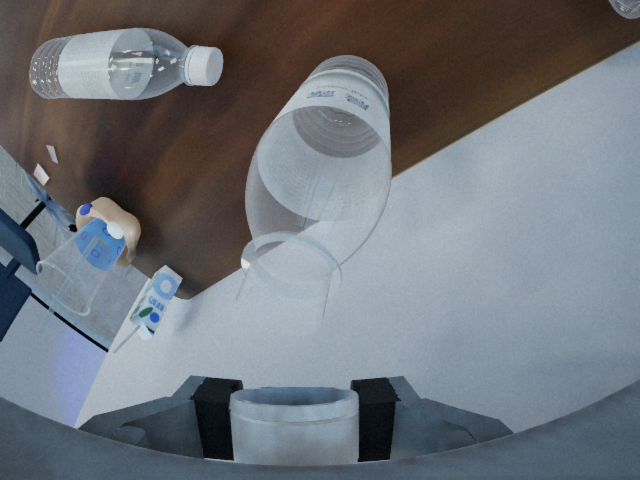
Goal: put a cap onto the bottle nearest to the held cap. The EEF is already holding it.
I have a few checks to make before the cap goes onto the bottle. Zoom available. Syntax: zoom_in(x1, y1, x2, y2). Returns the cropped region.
zoom_in(160, 100, 540, 480)
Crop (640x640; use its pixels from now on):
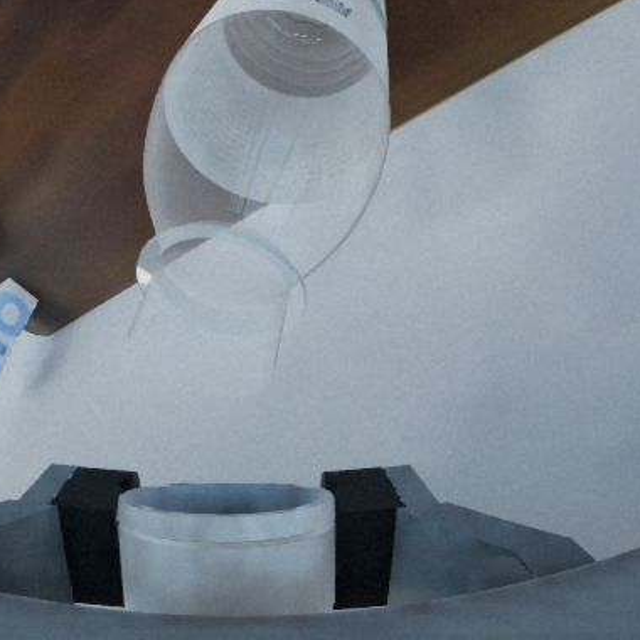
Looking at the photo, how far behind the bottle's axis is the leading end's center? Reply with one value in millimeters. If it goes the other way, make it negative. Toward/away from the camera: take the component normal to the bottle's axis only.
-4.1
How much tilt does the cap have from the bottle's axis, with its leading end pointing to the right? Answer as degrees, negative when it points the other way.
-15
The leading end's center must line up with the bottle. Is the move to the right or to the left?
Left
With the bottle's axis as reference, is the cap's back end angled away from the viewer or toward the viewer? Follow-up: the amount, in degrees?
25 degrees away
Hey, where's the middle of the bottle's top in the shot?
x=218, y=295
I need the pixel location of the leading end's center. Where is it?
x=226, y=496
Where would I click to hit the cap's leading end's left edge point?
x=118, y=494
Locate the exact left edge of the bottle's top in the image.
x=135, y=273
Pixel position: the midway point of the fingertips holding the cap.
x=230, y=506
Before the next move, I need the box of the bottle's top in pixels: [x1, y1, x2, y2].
[136, 233, 304, 344]
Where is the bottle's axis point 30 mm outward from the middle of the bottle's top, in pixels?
x=175, y=440
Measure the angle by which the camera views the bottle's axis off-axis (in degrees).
53
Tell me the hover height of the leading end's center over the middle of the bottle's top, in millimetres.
38.1
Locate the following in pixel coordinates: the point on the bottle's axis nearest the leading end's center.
x=162, y=486
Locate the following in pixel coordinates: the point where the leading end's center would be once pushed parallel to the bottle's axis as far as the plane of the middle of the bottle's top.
x=270, y=296
